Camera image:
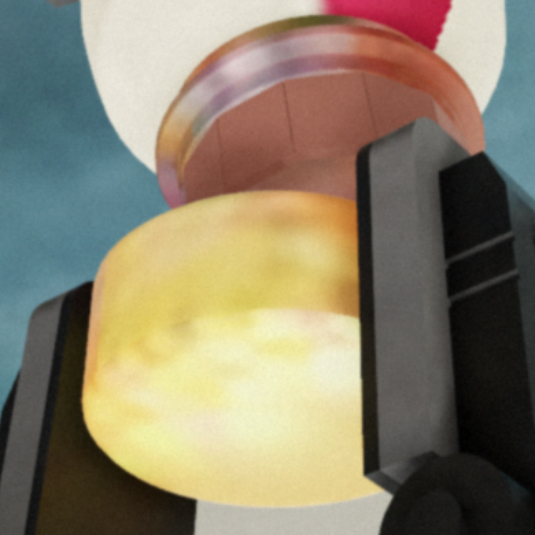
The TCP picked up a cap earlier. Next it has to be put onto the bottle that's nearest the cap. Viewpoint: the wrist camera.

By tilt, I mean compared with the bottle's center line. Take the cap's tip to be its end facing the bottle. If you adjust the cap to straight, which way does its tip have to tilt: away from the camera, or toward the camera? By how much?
Away from the camera, 6.8 degrees
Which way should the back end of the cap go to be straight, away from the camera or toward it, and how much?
Toward the camera, 6.8 degrees.
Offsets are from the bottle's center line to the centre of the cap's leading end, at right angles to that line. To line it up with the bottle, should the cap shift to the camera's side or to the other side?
the other side
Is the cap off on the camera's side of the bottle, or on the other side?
the camera's side
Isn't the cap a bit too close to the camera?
Yes
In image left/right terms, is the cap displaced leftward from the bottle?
Yes
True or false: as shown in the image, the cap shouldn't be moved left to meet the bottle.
True
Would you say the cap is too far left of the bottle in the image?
Yes
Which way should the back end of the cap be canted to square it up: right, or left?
It should be canted right.
